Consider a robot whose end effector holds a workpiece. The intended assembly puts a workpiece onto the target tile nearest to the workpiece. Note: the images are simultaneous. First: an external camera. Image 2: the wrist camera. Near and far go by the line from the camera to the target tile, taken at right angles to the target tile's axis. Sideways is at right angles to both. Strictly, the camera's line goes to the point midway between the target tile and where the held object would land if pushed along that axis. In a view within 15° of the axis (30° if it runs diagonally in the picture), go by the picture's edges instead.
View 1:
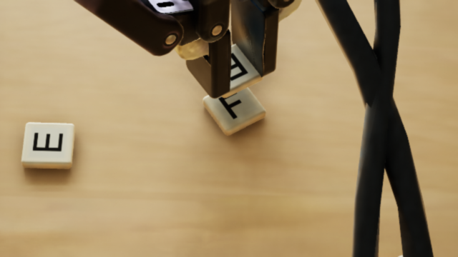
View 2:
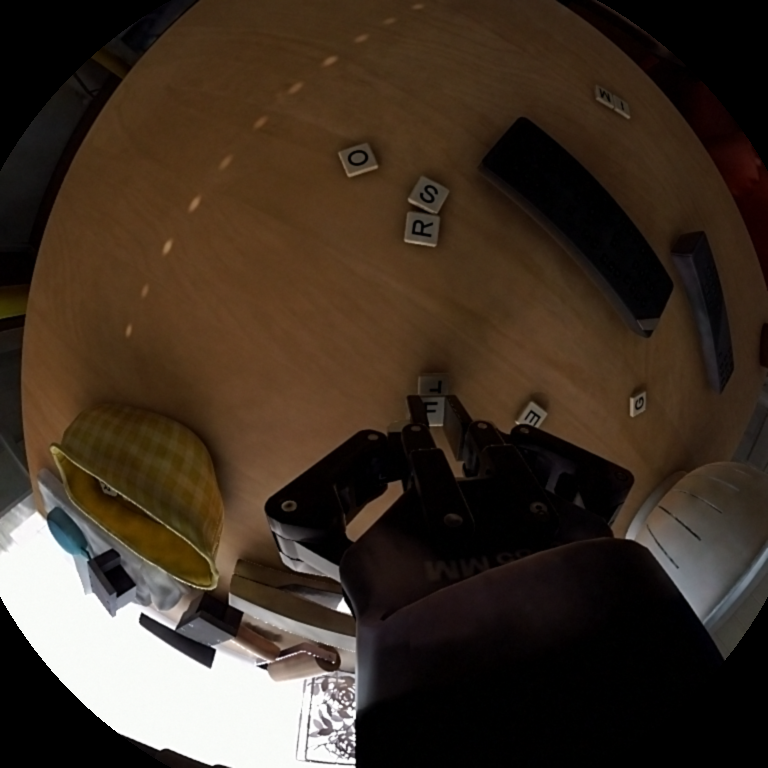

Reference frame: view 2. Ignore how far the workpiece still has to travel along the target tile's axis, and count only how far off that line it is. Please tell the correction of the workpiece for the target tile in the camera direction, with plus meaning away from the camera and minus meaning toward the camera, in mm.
-5.9 mm
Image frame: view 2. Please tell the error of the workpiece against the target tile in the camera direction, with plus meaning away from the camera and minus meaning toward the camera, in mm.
+5.9 mm
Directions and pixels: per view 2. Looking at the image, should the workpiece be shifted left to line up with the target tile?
No
